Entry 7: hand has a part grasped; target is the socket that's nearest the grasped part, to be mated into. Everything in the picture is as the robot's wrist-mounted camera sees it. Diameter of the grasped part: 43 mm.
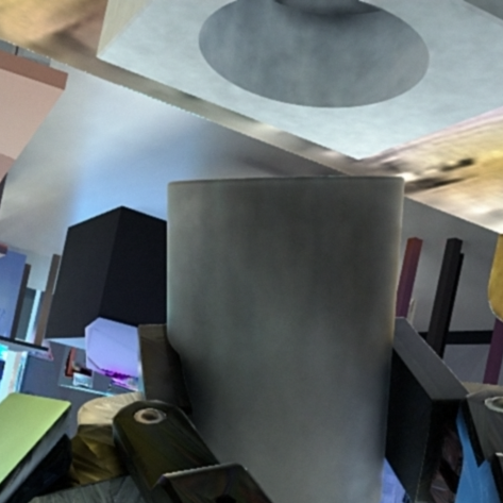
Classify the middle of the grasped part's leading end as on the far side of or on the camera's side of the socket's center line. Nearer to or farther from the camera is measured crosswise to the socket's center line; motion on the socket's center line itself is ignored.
camera's side
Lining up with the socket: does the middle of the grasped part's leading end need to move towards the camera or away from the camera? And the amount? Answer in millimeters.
away, 5.0 mm
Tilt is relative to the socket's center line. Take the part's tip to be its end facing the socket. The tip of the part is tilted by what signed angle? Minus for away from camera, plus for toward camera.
+18°
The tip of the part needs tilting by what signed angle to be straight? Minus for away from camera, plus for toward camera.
-18°
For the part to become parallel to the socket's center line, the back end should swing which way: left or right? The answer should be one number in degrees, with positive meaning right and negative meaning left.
-10
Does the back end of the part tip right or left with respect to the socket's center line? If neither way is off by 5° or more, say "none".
right
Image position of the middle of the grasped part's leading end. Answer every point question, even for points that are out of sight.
(282,179)
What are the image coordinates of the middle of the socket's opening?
(309,57)
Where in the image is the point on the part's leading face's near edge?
(290,176)
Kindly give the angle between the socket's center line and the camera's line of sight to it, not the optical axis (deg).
63°
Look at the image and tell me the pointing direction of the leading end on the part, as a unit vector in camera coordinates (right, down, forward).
[-0.02, -0.97, -0.25]
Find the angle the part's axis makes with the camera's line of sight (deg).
89°
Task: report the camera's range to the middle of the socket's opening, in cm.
17.3 cm
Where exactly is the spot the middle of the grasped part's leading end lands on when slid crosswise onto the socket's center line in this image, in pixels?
(281,188)
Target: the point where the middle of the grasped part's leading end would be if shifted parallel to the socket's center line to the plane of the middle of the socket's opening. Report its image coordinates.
(311,43)
